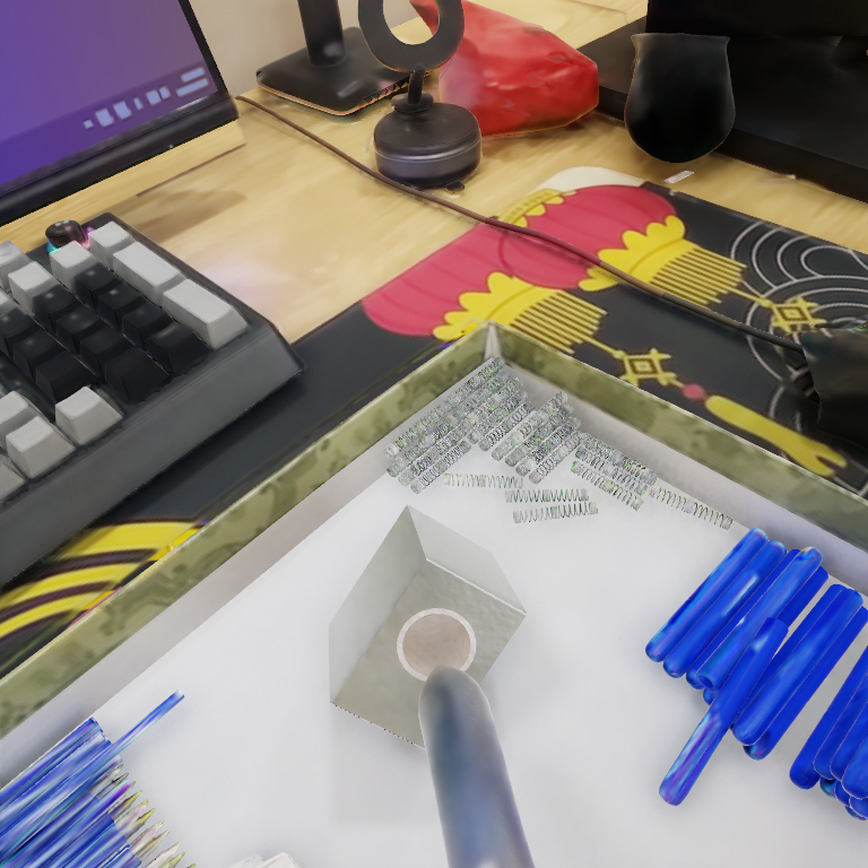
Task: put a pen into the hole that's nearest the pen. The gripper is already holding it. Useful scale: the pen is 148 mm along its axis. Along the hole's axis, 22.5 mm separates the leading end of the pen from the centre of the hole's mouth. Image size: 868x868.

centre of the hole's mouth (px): [436, 646]
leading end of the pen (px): [445, 678]
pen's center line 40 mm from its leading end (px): [480, 817]
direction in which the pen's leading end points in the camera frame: [-0.12, -0.21, 0.97]
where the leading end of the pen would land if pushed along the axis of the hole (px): [429, 626]
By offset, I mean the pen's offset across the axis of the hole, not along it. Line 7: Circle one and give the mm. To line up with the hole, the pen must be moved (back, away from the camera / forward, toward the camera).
Back, away from the camera, 5 mm
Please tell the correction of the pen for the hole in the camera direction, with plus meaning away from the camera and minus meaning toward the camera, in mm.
+5 mm
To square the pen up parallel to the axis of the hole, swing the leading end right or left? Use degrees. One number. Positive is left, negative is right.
1
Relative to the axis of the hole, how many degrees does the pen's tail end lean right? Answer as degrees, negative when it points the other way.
-1
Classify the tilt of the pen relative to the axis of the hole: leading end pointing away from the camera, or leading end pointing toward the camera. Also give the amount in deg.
away, 1 degree
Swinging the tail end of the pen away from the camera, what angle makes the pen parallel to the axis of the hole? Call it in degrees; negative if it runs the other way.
1
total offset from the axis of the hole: 5 mm
